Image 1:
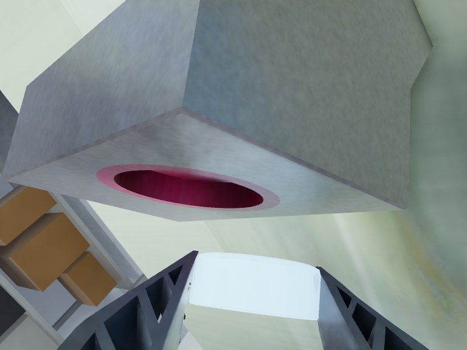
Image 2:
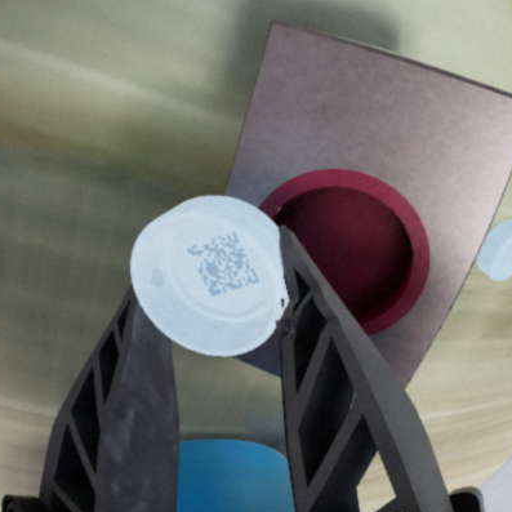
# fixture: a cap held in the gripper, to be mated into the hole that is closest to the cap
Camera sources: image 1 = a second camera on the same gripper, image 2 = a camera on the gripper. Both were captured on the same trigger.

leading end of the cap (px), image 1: (257, 261)
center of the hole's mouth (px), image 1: (189, 192)
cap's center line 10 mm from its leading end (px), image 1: (253, 301)
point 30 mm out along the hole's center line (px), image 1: (169, 321)
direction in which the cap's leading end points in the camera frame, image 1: [0.12, -0.95, 0.28]
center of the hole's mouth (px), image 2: (335, 260)
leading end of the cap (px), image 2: (224, 263)
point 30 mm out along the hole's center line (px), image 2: (307, 326)
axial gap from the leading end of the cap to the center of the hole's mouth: 13.6 mm
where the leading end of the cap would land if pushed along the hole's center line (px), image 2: (245, 242)
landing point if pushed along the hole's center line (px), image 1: (263, 209)

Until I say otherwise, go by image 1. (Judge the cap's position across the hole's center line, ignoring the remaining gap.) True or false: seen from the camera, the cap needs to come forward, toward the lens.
True

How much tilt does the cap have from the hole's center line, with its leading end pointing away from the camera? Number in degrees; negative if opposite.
1
